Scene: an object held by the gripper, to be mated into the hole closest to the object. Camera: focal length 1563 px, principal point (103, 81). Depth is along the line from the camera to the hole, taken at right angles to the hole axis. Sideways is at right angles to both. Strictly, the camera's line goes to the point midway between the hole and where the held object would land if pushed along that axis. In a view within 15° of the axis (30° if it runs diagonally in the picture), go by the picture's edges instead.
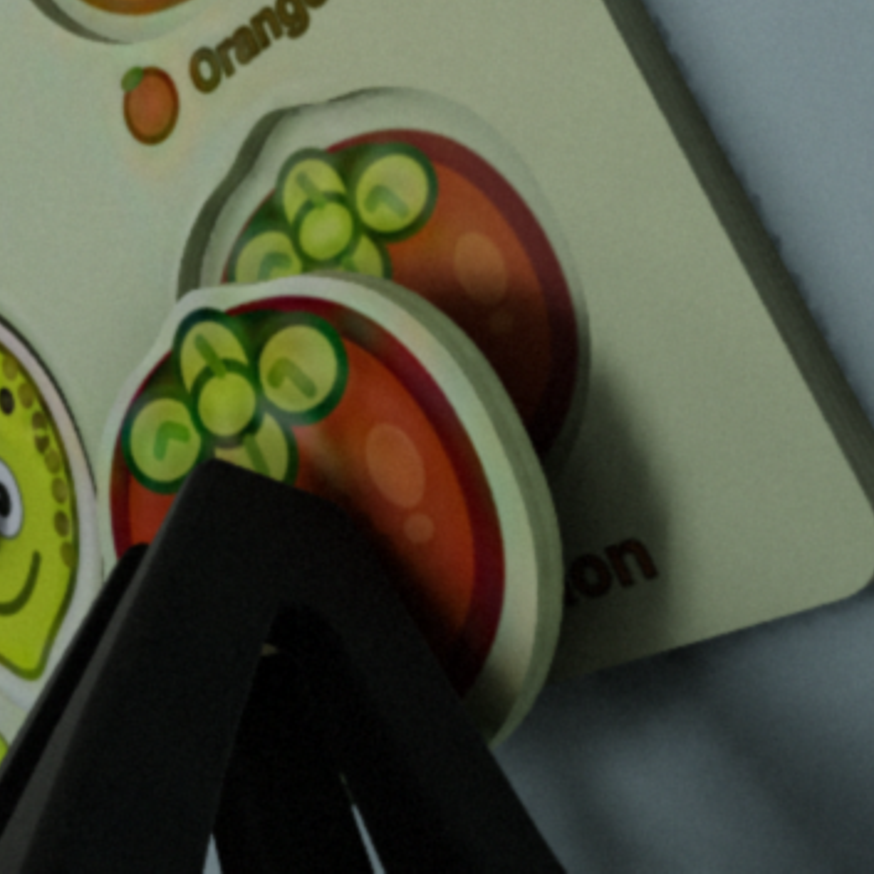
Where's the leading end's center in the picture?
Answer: (310, 527)

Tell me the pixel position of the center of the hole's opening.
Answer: (360, 335)

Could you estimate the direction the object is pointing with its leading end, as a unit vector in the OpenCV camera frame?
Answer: [0.74, -0.05, 0.67]

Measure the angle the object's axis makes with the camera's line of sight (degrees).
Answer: 44.3

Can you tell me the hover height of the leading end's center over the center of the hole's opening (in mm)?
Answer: 15.8

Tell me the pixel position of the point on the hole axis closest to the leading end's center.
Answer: (253, 360)

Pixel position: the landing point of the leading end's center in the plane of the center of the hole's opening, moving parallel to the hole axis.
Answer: (416, 490)

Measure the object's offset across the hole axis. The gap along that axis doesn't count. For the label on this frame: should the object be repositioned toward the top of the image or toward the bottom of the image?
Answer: Top

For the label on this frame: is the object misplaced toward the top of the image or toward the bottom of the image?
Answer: Bottom

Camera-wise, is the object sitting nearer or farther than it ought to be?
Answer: nearer

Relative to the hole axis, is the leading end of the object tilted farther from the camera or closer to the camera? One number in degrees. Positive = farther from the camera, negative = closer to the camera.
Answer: 0.5

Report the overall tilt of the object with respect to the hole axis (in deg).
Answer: 0.8
